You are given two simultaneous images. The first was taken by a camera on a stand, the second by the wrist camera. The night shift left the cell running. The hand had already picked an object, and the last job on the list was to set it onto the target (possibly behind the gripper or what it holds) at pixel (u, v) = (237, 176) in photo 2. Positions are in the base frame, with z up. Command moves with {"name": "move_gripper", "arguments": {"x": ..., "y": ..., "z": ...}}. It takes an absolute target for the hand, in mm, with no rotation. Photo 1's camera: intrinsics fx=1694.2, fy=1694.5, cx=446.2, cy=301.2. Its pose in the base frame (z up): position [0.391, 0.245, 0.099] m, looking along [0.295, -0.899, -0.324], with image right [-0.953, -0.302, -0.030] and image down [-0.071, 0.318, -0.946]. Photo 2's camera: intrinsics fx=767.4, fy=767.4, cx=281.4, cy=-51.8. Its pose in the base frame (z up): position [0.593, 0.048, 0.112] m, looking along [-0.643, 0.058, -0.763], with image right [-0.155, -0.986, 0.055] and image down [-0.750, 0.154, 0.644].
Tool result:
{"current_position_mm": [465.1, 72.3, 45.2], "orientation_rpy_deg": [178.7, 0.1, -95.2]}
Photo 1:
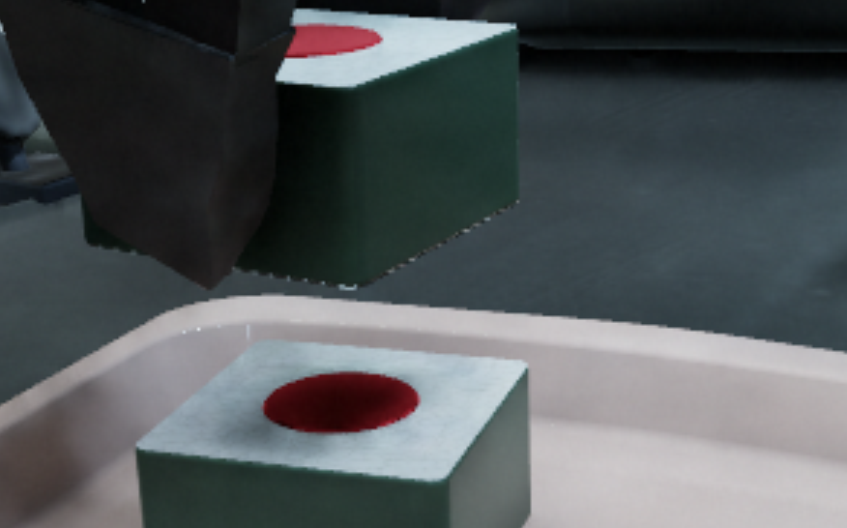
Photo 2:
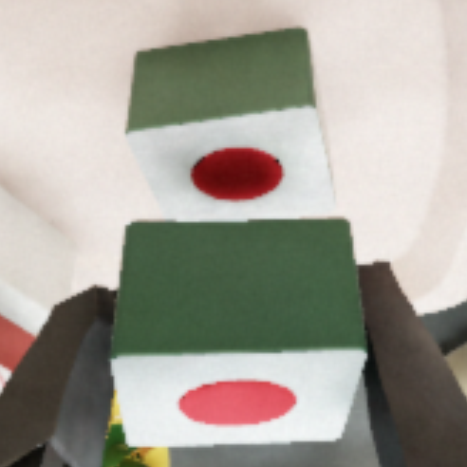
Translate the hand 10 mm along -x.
{"name": "move_gripper", "arguments": {"x": 455.1, "y": 72.3, "z": 45.2}}

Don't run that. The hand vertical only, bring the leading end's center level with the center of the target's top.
{"name": "move_gripper", "arguments": {"x": 465.1, "y": 72.3, "z": 23.9}}
